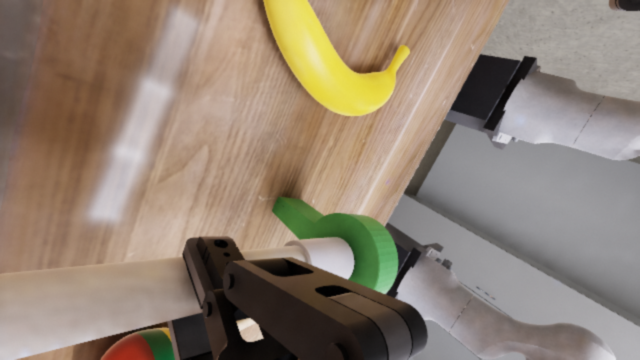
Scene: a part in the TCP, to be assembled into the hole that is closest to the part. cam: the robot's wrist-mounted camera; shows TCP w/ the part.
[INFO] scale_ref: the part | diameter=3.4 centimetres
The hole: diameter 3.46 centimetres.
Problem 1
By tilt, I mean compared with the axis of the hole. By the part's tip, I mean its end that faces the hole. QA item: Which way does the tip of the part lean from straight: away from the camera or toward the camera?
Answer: The tip leans 5° toward the camera.

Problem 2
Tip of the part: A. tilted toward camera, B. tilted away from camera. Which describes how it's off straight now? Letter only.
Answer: A

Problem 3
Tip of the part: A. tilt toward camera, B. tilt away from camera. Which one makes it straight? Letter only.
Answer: B

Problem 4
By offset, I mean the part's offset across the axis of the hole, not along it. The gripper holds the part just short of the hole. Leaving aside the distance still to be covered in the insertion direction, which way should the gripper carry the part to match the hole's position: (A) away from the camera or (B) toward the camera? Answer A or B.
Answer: A

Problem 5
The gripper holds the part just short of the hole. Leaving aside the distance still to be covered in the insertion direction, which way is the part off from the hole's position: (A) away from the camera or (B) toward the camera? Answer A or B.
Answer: B
